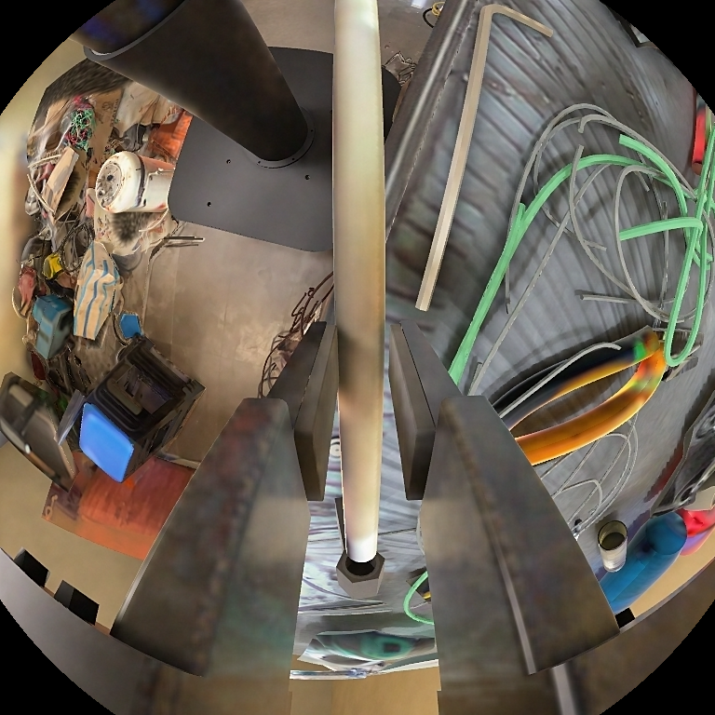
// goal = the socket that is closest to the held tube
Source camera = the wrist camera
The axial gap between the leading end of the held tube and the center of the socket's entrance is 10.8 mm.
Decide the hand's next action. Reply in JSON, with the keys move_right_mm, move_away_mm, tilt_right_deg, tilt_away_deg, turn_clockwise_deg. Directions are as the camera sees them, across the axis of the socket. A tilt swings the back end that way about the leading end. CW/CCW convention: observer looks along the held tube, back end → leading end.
{"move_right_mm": -0.4, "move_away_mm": -1.5, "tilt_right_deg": 0, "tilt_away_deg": -4, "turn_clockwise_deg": 0}
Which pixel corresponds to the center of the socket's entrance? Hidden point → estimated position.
(360, 562)
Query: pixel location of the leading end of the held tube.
(361, 551)
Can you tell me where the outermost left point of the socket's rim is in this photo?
(345, 562)
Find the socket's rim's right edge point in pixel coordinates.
(376, 562)
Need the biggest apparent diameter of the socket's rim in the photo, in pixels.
31
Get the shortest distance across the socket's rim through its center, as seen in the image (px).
25
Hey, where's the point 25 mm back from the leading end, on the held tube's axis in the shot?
(361, 520)
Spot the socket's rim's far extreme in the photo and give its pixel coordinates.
(360, 550)
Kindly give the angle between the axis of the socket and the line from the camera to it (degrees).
27
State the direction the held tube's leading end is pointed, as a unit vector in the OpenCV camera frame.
[0.01, 0.95, 0.32]
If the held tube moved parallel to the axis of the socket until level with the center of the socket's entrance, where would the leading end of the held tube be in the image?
(361, 560)
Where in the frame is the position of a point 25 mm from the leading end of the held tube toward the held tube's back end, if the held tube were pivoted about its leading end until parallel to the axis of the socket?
(361, 523)
